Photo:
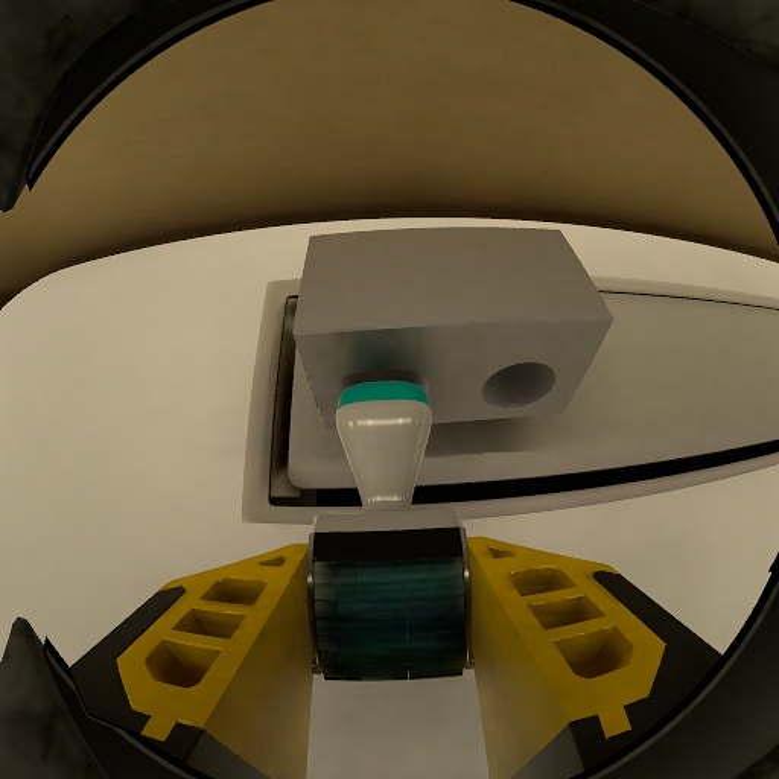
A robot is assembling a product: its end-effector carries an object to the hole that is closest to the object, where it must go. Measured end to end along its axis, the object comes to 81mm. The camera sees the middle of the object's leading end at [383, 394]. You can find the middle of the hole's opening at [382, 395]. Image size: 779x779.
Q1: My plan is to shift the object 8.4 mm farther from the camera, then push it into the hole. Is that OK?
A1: No. Swing the object's tail end 3° closer to the camera, pivoting on its leading end. Then make that move, and push it straight in.
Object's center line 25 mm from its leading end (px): [385, 472]
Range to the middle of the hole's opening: 12.9 cm
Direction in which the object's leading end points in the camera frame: [-0.04, -0.85, 0.53]
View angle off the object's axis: 59°
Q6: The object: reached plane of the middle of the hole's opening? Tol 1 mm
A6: No
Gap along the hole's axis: 5.4 mm
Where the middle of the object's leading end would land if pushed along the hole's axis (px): [382, 380]
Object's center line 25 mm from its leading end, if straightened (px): [386, 470]
